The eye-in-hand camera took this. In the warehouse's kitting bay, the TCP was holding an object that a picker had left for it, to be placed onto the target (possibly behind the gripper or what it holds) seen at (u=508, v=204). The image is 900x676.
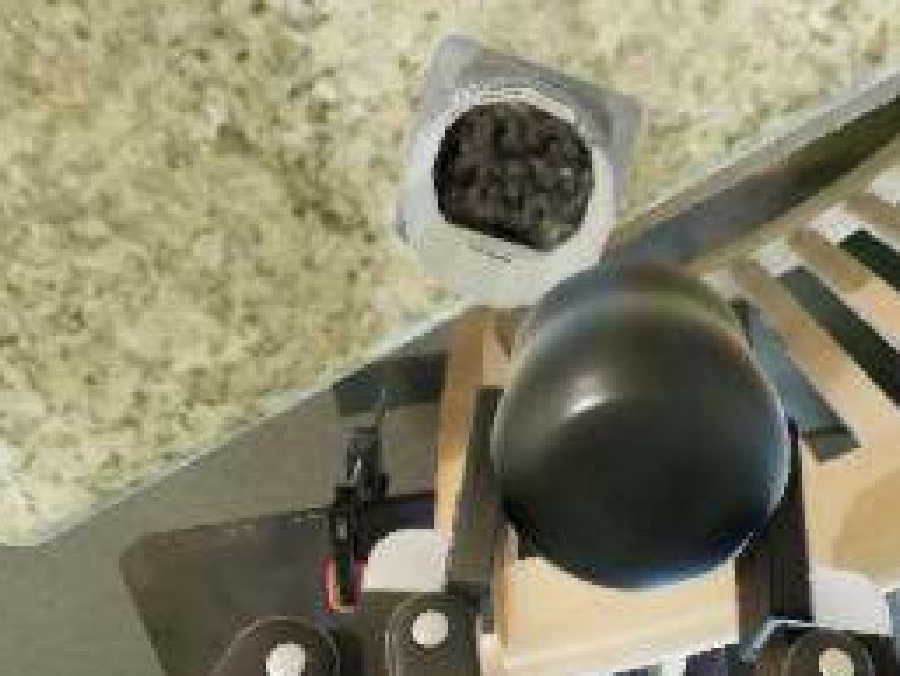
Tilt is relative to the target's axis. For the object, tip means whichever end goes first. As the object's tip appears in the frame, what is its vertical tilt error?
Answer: Tip tilted up

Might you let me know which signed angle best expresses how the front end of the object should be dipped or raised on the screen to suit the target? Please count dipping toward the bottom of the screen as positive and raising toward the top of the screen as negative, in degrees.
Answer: +9°

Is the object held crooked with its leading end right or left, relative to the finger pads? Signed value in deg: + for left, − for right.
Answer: 2

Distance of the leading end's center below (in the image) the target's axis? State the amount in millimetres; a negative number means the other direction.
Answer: 31

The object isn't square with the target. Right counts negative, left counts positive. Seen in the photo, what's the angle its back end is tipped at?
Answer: 2°

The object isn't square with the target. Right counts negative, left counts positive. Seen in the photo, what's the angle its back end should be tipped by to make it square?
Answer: -2°
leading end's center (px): (629, 371)
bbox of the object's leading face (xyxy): [511, 259, 748, 467]
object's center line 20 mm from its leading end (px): (636, 427)
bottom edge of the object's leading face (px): (627, 467)
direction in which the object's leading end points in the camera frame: [-0.02, -0.51, 0.86]
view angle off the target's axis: 9°

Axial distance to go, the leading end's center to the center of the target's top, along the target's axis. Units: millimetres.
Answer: Unclear from nearly end-on: about 0 to 12 mm. A side view would help.
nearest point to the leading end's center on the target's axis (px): (506, 211)
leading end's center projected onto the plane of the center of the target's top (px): (626, 359)
